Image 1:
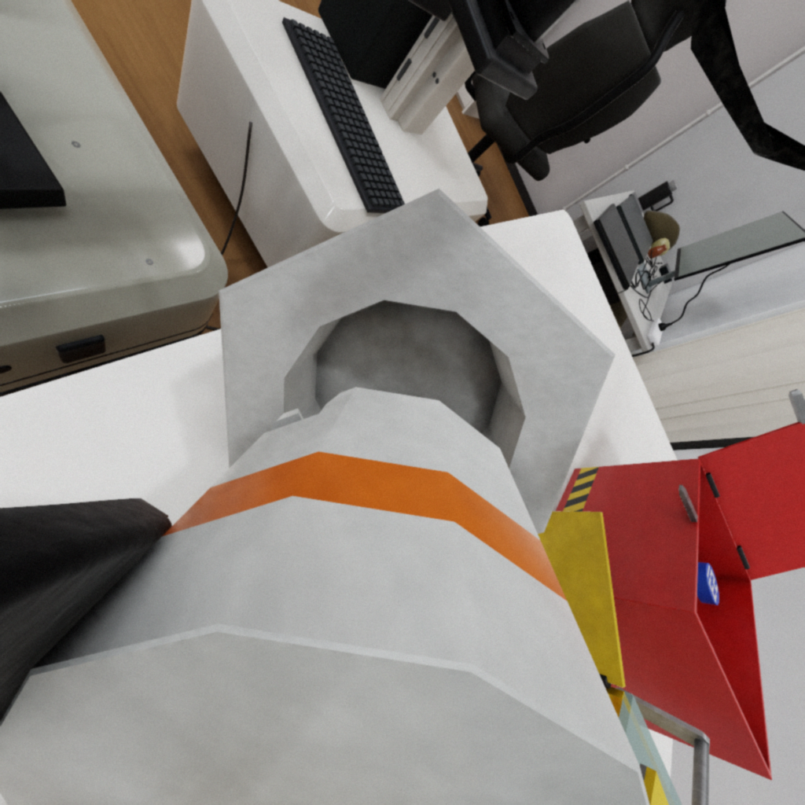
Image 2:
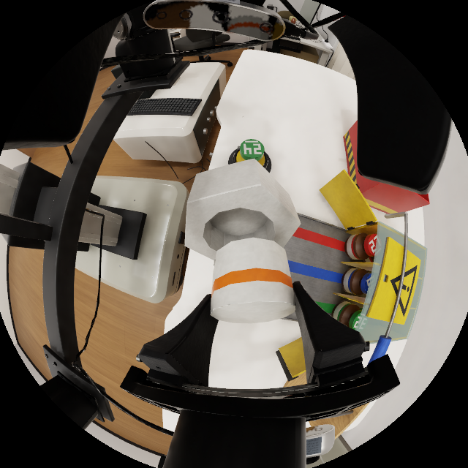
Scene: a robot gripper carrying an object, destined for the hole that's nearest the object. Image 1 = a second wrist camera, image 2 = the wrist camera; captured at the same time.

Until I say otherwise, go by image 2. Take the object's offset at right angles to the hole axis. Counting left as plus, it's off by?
-8.2 mm
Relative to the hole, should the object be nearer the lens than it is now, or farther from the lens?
Nearer
